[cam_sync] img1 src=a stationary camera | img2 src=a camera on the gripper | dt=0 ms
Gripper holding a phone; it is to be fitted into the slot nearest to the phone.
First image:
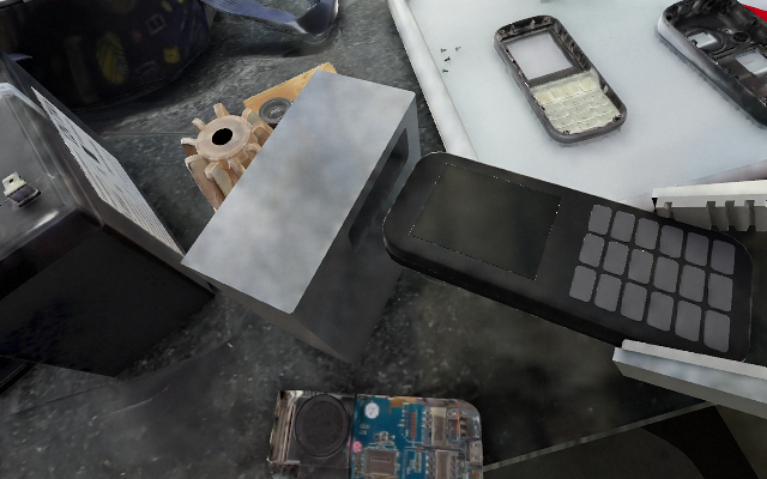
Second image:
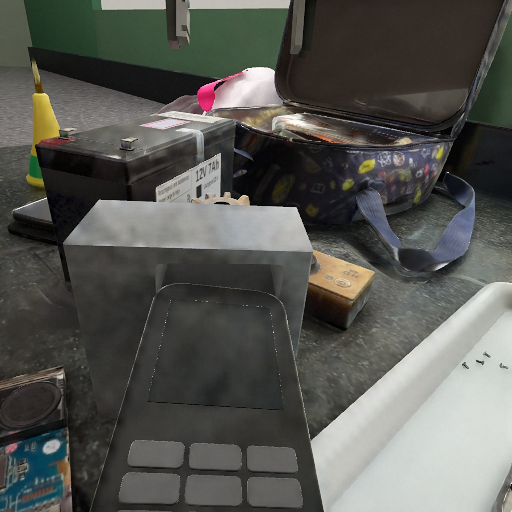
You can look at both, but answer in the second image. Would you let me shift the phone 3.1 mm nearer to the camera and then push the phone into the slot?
Not yet. Roll the phone 6.7 degrees anticlockwise, as seen from its rear end. Then make that move, and push it straight in.

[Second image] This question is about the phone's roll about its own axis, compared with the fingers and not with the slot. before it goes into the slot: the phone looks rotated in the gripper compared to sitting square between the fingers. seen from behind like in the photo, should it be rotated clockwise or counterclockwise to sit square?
counterclockwise

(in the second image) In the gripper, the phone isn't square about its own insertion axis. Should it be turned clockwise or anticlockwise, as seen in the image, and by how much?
anticlockwise, 6.8°
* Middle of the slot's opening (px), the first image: (381, 189)
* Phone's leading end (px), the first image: (401, 199)
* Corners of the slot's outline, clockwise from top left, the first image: (406, 125), (409, 155), (356, 255), (346, 233)
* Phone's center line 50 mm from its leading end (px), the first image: (543, 246)
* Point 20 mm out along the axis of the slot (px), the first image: (433, 206)
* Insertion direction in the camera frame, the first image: [-0.89, -0.33, 0.30]
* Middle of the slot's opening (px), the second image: (219, 282)
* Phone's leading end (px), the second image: (219, 300)
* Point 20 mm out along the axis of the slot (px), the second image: (217, 316)
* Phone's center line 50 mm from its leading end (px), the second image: (214, 422)
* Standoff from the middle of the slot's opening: 7.3 mm
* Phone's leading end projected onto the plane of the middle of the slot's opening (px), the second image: (220, 289)
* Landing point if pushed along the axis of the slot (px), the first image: (382, 193)
